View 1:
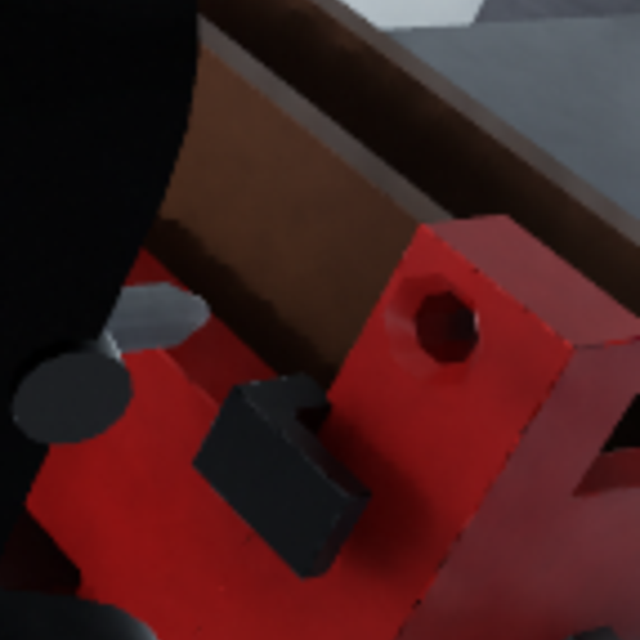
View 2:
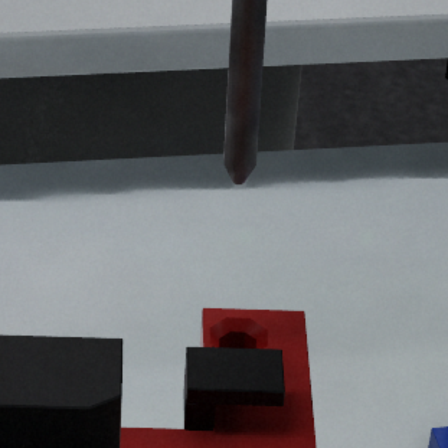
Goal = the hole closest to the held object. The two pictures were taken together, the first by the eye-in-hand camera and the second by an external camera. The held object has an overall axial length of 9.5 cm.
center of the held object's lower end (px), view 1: (202, 310)
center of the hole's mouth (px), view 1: (432, 330)
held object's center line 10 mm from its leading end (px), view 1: (122, 320)
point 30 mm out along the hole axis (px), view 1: (223, 363)
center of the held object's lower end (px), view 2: (238, 182)
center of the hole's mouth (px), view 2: (238, 336)
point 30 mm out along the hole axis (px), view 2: (249, 216)
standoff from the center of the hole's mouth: 33.8 mm
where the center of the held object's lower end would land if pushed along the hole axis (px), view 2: (227, 318)
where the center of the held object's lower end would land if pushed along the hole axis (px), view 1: (440, 277)

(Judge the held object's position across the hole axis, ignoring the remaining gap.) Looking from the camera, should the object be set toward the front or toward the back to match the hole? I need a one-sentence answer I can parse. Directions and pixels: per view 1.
It should be set toward the back.

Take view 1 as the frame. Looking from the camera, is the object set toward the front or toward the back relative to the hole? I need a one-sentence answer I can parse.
It is set toward the front.
